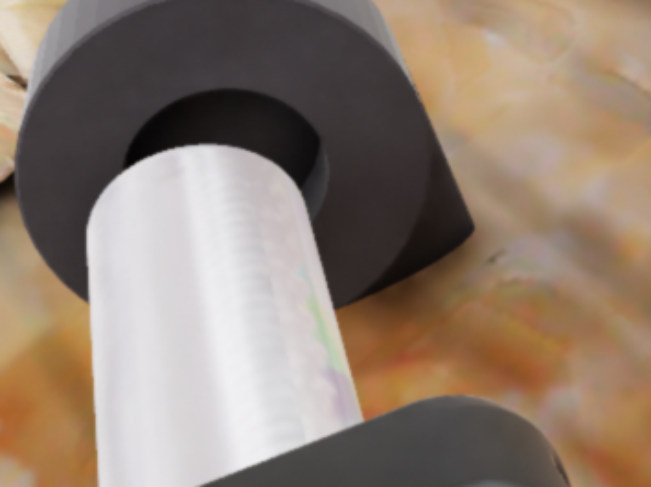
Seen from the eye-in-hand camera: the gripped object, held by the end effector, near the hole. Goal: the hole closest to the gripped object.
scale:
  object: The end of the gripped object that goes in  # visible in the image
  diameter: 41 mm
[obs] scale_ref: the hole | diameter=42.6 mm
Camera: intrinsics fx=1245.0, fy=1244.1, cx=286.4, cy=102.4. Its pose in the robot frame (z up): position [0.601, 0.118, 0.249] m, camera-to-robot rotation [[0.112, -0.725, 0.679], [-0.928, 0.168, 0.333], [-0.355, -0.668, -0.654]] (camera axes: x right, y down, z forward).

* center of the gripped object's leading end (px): (197, 228)
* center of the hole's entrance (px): (226, 179)
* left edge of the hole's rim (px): (122, 187)
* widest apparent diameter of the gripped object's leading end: 220 px
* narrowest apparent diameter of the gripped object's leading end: 162 px
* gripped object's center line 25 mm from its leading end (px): (213, 325)
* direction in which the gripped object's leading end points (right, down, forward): [-0.16, -0.59, 0.79]
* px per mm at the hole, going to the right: 4.9
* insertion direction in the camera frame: [-0.09, -0.48, 0.87]
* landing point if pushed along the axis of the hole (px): (194, 160)
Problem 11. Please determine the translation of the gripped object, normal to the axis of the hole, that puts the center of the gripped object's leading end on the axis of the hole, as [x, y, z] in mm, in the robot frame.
[-0.3, -4.2, -7.0]
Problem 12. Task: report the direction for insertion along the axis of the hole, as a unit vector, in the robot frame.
[0.93, 0.30, -0.22]
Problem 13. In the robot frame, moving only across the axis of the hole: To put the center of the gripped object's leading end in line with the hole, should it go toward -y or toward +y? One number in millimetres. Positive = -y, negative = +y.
4.2
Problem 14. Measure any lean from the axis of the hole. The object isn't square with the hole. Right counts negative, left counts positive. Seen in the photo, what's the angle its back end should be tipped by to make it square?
3.9°
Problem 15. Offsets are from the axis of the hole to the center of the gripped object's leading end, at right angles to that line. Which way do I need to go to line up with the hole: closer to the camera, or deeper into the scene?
Deeper into the scene.
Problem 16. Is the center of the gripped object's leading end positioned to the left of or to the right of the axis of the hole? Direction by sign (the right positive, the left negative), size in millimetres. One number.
-6.2
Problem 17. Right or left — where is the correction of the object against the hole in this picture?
Right
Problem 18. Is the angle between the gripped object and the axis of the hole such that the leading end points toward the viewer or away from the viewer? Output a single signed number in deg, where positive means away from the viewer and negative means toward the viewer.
-8.0
